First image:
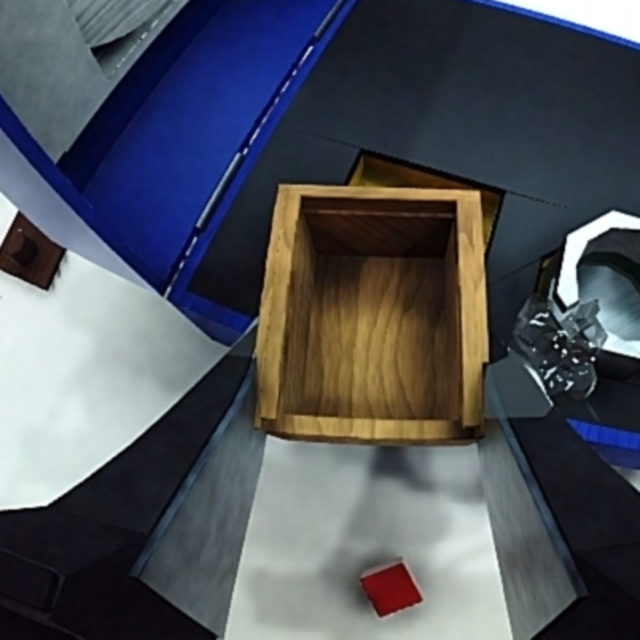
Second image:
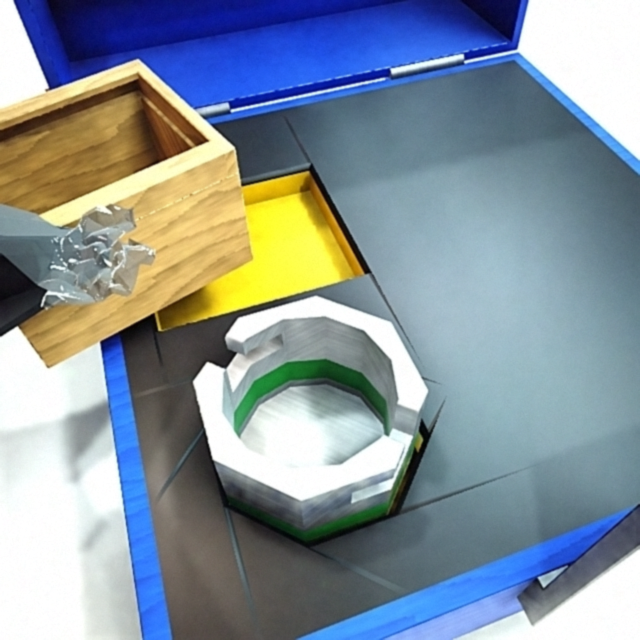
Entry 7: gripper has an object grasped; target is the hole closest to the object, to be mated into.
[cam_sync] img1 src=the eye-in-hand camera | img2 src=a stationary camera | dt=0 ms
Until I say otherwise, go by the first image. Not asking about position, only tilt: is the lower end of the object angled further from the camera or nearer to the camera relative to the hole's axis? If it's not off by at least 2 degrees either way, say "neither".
neither
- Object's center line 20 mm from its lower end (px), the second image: (91, 195)
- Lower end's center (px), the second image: (117, 256)
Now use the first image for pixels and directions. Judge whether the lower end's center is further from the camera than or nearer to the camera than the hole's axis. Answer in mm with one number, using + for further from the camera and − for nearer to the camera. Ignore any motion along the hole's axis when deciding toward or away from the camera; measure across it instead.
-32
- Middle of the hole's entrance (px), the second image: (241, 237)
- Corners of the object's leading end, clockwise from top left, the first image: (300, 246), (462, 251), (468, 446), (283, 439)
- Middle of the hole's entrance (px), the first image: (404, 244)
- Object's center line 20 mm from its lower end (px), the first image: (375, 321)
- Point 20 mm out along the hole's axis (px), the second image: (232, 180)
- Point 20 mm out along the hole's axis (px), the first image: (405, 212)
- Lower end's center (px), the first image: (377, 343)
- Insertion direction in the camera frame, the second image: [0.02, 0.61, 0.79]
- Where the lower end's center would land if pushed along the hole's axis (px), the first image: (378, 350)
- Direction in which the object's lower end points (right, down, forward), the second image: [0.02, 0.61, 0.79]
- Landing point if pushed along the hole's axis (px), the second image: (125, 276)
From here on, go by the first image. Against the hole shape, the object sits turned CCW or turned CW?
CCW
